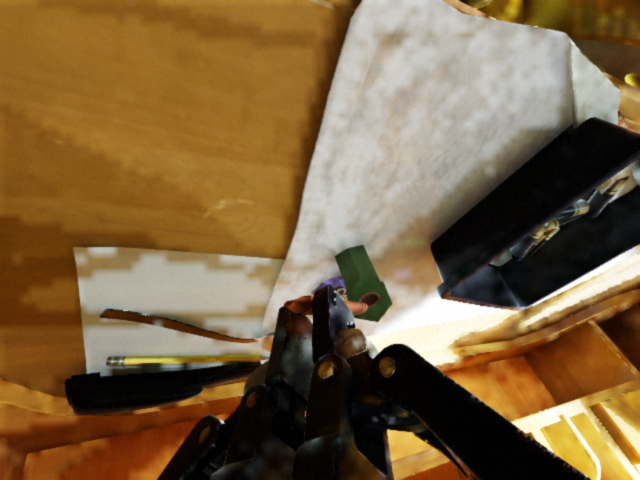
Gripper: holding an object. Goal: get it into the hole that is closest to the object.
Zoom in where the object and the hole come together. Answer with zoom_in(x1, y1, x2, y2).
zoom_in(320, 250, 420, 350)
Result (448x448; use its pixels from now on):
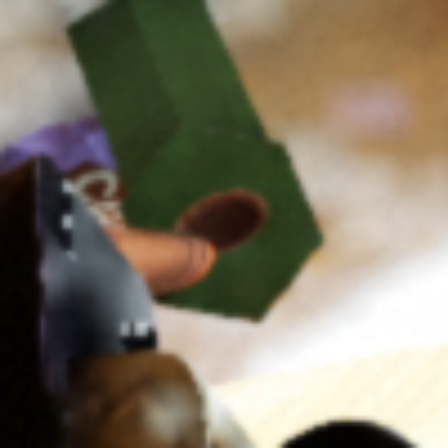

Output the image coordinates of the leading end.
(176, 265)

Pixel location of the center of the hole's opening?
(219, 223)

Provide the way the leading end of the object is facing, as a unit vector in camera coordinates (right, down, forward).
[0.43, 0.22, 0.87]

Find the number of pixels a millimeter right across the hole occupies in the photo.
6.9

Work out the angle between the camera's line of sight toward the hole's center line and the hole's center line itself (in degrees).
2°

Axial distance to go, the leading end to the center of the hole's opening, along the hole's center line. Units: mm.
Can't tell exactly from nearly end-on: probably 3 to 25 mm. A side view would settle it.

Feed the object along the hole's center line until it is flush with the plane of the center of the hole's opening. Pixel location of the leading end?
(180, 265)

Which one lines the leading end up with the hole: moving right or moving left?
Right

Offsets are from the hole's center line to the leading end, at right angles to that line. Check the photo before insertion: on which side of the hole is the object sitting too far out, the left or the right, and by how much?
The left, 5.9 mm

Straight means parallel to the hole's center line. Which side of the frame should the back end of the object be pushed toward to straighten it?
Right

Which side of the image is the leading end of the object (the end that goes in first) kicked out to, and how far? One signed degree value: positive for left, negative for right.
-16°

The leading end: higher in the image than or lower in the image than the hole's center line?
Lower

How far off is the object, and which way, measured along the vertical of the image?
6.1 mm toward the bottom

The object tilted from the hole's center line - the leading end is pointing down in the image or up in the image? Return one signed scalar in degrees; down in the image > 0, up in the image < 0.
1
